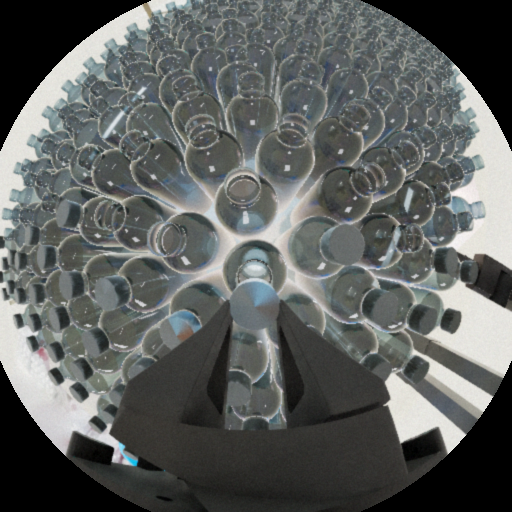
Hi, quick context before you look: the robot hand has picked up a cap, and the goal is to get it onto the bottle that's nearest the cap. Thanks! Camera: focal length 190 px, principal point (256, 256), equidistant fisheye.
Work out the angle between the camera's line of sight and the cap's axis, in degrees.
13

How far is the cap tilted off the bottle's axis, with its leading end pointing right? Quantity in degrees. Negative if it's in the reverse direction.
-1

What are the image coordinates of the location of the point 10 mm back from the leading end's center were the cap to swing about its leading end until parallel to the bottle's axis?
(254, 304)

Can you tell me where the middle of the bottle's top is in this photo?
(254, 280)

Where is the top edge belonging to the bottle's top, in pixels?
(254, 261)

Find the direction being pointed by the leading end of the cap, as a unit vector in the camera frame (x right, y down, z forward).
[-0.01, 0.01, 1.00]

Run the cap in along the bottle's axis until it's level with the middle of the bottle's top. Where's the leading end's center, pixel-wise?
(254, 298)

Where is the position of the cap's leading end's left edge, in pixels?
(232, 300)

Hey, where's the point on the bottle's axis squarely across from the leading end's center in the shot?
(254, 281)

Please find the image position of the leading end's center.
(254, 300)

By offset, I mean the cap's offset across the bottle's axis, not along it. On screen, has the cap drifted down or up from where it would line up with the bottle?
Down

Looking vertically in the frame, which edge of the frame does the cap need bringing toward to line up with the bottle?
The top edge

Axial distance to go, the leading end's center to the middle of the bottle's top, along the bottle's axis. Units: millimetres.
Unclear from nearly end-on: probably 2 to 16 mm. A look from the side would help.
